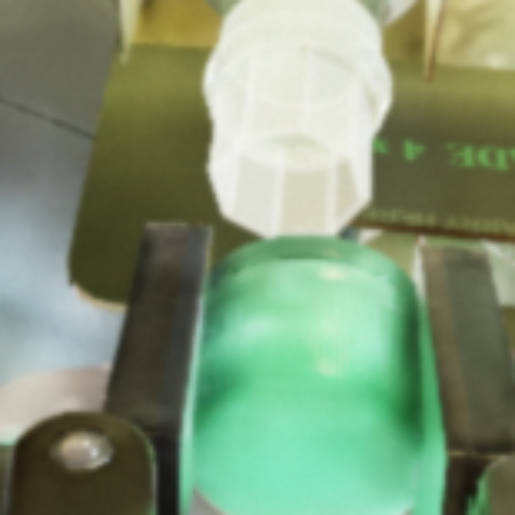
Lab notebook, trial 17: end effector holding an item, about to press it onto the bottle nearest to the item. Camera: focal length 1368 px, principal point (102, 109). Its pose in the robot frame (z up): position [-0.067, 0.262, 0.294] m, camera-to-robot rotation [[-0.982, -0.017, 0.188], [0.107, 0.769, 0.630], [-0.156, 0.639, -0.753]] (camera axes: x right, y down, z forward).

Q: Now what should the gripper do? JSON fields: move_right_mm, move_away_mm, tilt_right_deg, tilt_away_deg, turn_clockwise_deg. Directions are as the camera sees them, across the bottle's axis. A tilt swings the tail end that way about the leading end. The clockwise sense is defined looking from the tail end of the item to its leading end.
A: {"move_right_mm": -3.4, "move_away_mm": 5.6, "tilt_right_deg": -1, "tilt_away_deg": 1, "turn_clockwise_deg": 0}
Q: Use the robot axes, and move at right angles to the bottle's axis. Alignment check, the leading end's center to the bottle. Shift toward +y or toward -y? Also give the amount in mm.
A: 5 mm +y
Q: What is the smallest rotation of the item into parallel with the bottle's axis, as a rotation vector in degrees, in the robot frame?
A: [-1, 1, 0]
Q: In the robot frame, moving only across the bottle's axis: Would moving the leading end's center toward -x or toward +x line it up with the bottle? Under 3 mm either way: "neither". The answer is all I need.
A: +x
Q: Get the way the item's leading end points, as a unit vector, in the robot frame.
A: [0.01, 0.02, -1.00]
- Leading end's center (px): (309, 315)
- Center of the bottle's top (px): (289, 186)
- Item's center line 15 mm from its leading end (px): (305, 422)
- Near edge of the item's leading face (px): (316, 233)
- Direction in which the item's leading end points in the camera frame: [0.15, -0.62, 0.77]
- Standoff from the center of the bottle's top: 27 mm
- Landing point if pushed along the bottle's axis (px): (318, 155)
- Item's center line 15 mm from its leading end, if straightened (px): (303, 424)
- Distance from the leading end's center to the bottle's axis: 7 mm
